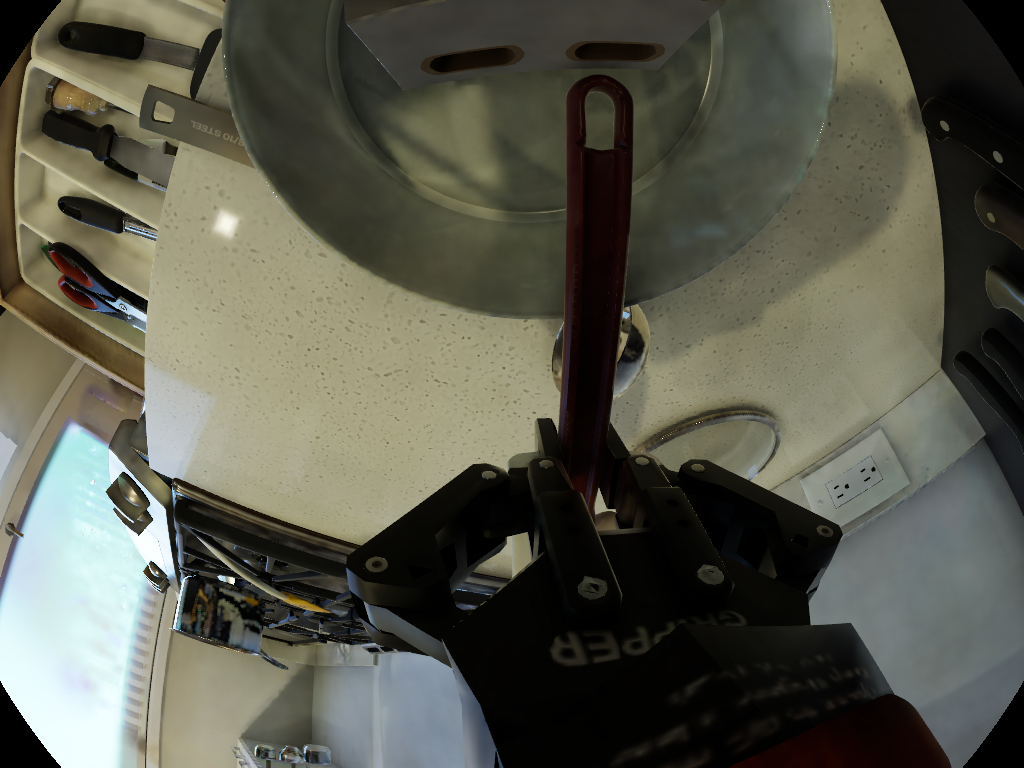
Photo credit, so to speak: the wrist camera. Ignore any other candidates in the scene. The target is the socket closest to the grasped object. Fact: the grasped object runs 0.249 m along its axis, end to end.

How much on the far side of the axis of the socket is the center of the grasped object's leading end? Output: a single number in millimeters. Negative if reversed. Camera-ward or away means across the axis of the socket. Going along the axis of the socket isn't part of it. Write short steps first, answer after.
Leading end at [599, 75], socket at [615, 51]
Gap along the axis ≈ 3.0 mm
Pushed straight in, it lands at [598, 66]
Its miss has a component of 13.2 px away from the camera
Scale that way ≈ 1.26 px/mm
Offset = 13.2 / 1.26 = 10.5 mm
Answer: 10.5
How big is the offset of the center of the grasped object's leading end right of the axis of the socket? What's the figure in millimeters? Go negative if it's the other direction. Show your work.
Leading end at [599, 75], socket at [615, 51]
Gap along the axis ≈ 3.0 mm
Pushed straight in, it lands at [598, 66]
Its miss has a component of 19.9 px left
Scale that way ≈ 3.49 px/mm
Offset = 19.9 / 3.49 = 5.7 mm
Answer: -5.7
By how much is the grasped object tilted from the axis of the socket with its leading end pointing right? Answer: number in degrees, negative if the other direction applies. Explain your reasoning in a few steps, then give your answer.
Leading end at [599, 75]
50 mm back along its center line: [597, 233]
If it were straight, that would be at [619, 233]
The difference has a component of 22.1 px left
At about 3.32 px/mm, that's 22.1 / 3.32 = 6.7 mm
Its back end leans asin(6.7 / 50) = 8° that way, so its leading end points right
Answer: 8
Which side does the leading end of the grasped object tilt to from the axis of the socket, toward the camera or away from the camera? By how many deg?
toward, 3°
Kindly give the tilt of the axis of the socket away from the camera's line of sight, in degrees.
66°
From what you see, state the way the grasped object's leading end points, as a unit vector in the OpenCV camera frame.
[0.00, -0.90, -0.43]
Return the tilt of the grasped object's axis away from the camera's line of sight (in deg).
72°
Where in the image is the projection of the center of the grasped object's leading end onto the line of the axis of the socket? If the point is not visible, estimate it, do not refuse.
[617, 60]
